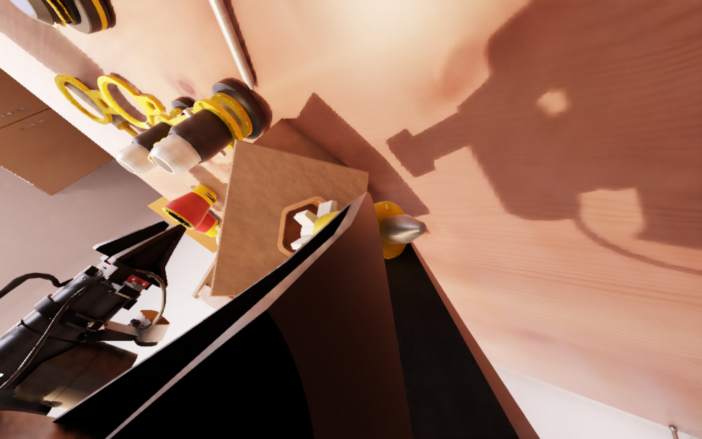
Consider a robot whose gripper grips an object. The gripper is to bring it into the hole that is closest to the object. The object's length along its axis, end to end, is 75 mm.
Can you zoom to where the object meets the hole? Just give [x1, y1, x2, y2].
[220, 100, 480, 360]
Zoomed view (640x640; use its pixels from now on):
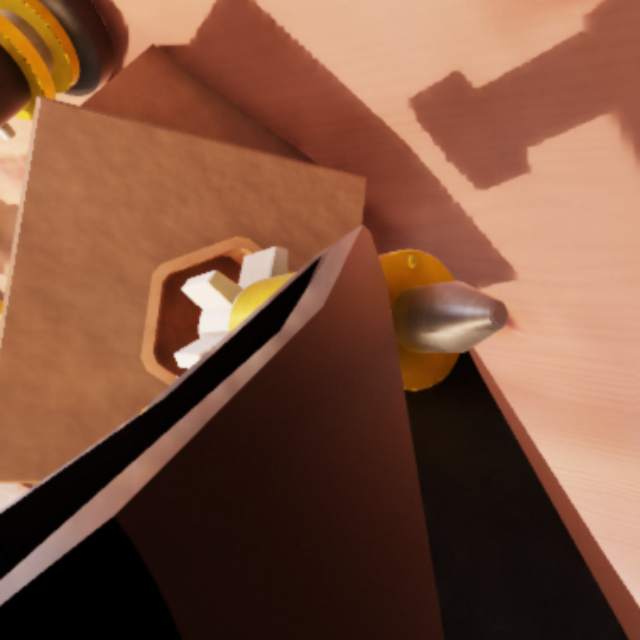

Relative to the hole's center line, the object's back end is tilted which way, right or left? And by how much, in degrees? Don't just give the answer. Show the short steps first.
Leading end at [241, 329]
50 mm back along its center line: [368, 321]
If it were straight, that would be at [326, 336]
The difference has a component of 43.4 px right
At about 5.92 px/mm, that's 43.4 / 5.92 = 7.3 mm
Its back end leans asin(7.3 / 50) = 8° that way, so its leading end points left
=> Right, 8°

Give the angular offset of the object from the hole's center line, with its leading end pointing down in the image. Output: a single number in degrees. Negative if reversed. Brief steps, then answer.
Leading end at [241, 329]
50 mm back along its center line: [368, 321]
If it were straight, that would be at [326, 336]
The difference has a component of 14.3 px up in the image
At about 6.6 px/mm, that's 14.3 / 6.6 = 2.2 mm
Its back end leans asin(2.2 / 50) = 3° that way, so its leading end points down in the image
=> +3

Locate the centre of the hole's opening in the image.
[231, 325]

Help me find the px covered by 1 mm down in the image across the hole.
3.9

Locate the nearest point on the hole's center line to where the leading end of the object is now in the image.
[242, 326]

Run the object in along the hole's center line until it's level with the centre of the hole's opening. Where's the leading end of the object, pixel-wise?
[230, 328]

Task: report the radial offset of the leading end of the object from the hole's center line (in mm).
0.7 mm
